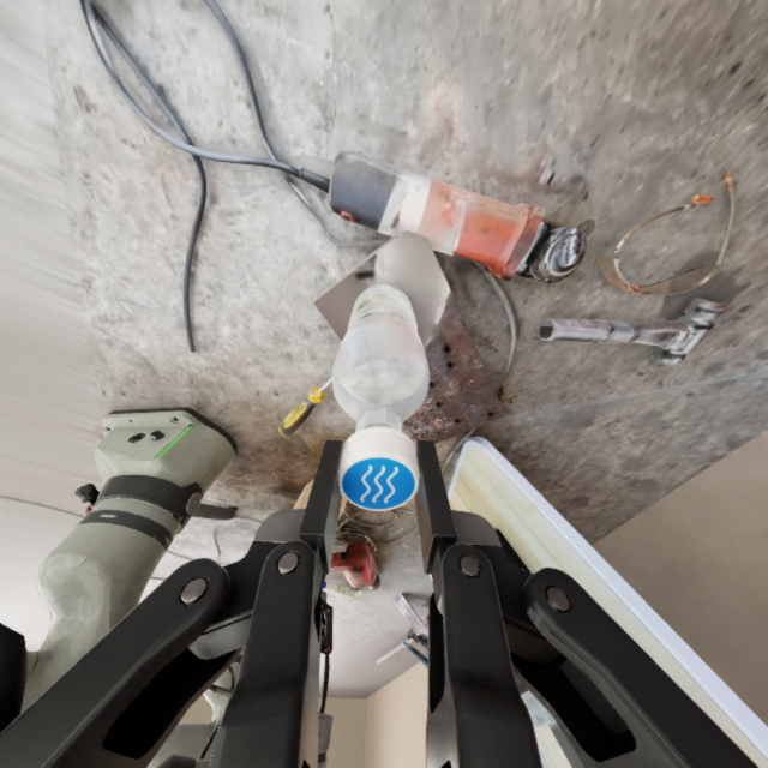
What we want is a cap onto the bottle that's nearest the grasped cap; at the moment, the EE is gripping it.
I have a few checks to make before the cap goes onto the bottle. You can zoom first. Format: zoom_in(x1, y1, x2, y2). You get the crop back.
zoom_in(280, 320, 460, 500)
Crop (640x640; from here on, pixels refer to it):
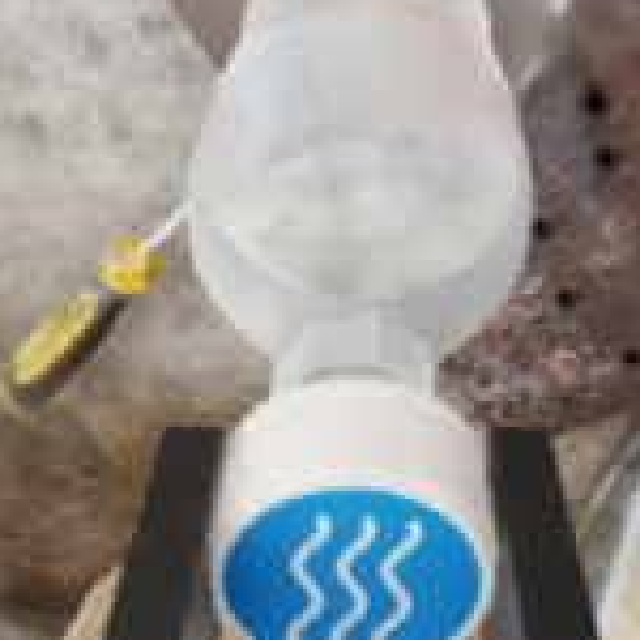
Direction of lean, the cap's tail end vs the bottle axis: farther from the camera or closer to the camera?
Closer
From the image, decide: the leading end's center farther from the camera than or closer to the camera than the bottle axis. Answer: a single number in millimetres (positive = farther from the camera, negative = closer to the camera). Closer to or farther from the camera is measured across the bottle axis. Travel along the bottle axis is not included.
-16.9
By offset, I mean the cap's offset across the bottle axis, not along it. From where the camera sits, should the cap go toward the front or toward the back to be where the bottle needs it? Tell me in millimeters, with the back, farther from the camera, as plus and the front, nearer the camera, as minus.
+16.9 mm
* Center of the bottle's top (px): (353, 419)
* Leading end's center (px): (354, 488)
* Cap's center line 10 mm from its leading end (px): (353, 555)
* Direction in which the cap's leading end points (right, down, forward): [0.00, -0.46, 0.89]
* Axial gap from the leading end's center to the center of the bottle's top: 27.6 mm
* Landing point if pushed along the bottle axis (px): (357, 333)
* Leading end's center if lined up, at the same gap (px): (350, 578)
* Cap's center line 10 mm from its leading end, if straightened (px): (353, 562)
